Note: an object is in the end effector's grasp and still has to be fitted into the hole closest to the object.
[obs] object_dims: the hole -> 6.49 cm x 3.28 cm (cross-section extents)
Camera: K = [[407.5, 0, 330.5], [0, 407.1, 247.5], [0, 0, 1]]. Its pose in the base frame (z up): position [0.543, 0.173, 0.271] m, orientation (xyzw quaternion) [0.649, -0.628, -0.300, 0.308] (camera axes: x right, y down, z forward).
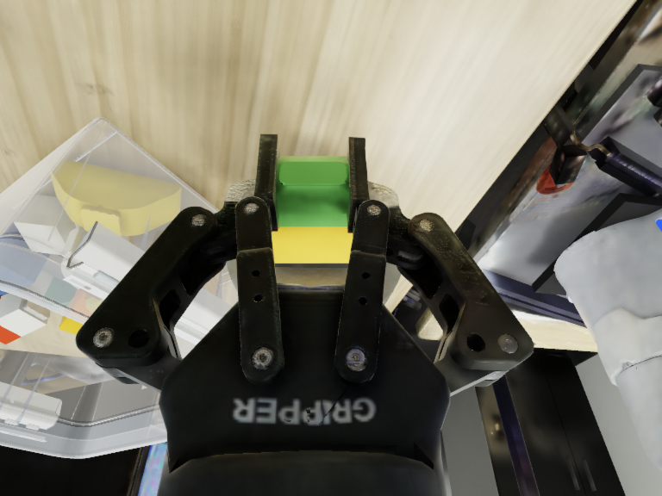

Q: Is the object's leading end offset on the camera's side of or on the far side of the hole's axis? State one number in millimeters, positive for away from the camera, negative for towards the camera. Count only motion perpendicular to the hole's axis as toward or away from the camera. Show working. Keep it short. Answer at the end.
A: Leading end at [315, 237], hole at [315, 242]
Gap along the axis ≈ 14.8 mm
Pushed straight in, it lands at [315, 247]
Its miss has a component of 4.3 px towards the camera
Scale that way ≈ 1.49 px/mm
Offset = 4.3 / 1.49 = 2.9 mm
Answer: -2.9
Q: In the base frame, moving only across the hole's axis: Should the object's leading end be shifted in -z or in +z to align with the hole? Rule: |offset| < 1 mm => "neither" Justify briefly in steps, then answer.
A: Move right ≈ 0.1 mm, along [0.01, -1.00, -0.04]
Move away from the camera ≈ 2.9 mm, along [0.30, 0.04, -0.95]
z: 0.1 × -0.04 + 2.9 × -0.95 = -2.8 mm
Answer: -z
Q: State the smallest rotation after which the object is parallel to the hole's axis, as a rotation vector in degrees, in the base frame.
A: [0, 0, -1]
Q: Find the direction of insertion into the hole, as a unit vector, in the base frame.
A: [-0.95, 0.00, -0.30]
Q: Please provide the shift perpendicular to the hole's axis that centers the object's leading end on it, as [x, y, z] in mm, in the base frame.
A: [0.9, 0.0, -2.8]
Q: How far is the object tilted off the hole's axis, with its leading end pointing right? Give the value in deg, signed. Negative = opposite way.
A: 1
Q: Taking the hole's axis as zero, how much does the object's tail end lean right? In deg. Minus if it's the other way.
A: -1
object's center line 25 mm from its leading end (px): [314, 219]
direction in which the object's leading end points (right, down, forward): [-0.02, 0.37, 0.93]
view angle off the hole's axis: 22°
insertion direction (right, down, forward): [-0.03, 0.37, 0.93]
